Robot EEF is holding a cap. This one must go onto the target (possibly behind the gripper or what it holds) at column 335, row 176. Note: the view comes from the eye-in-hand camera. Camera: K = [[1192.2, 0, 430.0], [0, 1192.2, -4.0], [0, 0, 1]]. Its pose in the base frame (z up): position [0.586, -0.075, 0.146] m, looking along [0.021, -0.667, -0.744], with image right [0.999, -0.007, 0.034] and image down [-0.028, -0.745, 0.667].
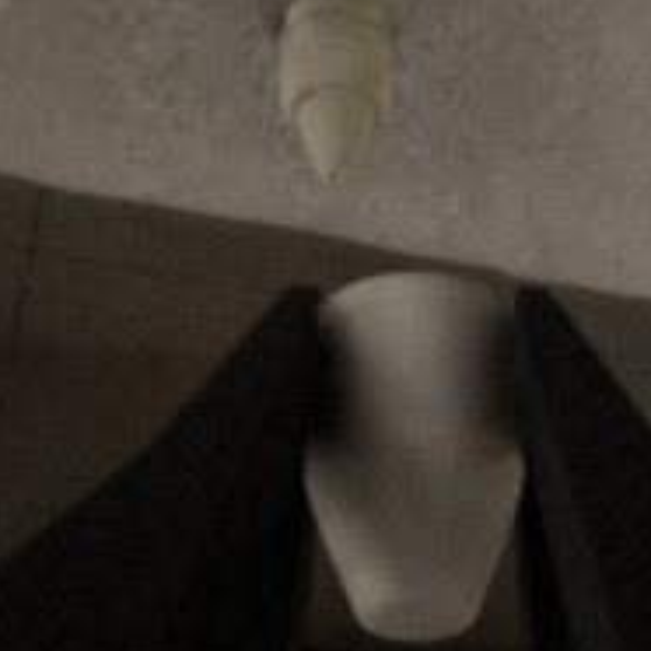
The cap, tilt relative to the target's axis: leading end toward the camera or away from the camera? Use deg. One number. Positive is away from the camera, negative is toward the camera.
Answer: -1
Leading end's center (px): [412, 330]
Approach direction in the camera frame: [-0.03, -0.67, 0.74]
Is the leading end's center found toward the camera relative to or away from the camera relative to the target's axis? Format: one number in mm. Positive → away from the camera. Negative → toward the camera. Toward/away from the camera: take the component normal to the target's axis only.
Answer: -9.3
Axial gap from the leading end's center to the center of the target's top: 26.2 mm
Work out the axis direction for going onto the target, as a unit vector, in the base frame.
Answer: [0.00, 0.00, -1.00]
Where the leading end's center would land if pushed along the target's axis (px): [406, 121]
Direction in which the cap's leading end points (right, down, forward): [-0.03, -0.67, 0.74]
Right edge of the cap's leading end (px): [515, 330]
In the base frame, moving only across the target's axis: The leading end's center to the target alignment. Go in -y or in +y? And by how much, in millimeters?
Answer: -y, 8.9 mm
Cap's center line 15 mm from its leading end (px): [414, 488]
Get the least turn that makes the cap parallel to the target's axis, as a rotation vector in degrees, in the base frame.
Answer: [-1, 0, 0]
